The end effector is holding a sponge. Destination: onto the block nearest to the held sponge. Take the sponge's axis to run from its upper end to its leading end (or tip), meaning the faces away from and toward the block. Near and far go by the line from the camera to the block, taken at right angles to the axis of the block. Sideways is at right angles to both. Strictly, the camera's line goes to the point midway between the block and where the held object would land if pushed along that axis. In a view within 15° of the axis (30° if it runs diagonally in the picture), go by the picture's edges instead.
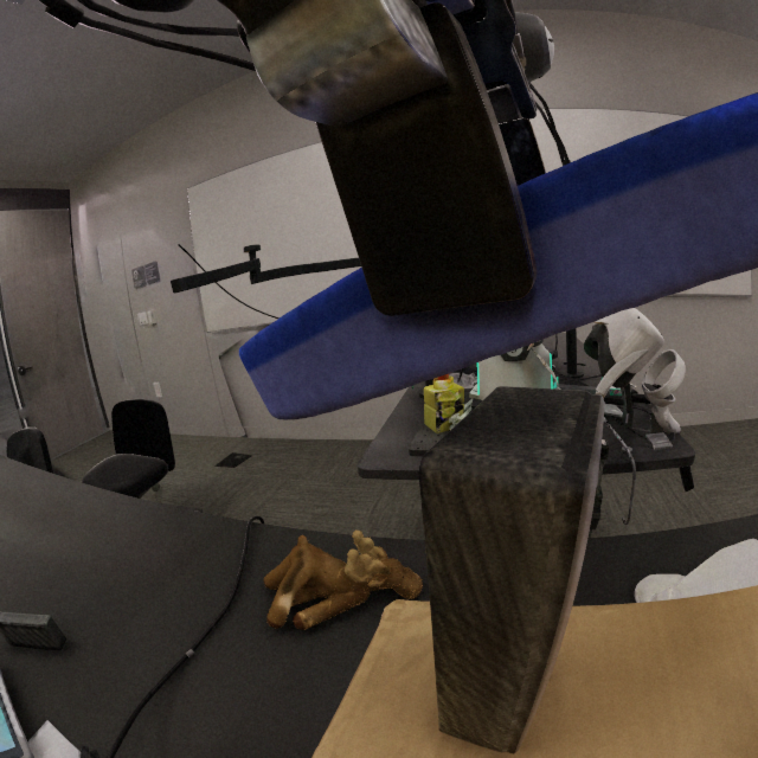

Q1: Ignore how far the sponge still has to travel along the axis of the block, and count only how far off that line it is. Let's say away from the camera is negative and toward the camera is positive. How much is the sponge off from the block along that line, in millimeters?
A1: -2.1 mm
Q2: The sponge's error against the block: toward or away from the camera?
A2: Away
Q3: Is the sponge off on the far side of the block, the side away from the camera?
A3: Yes
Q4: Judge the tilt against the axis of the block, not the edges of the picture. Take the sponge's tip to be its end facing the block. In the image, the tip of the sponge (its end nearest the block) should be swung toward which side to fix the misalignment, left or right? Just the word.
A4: left
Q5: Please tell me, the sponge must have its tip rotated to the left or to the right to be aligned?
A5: To the left.
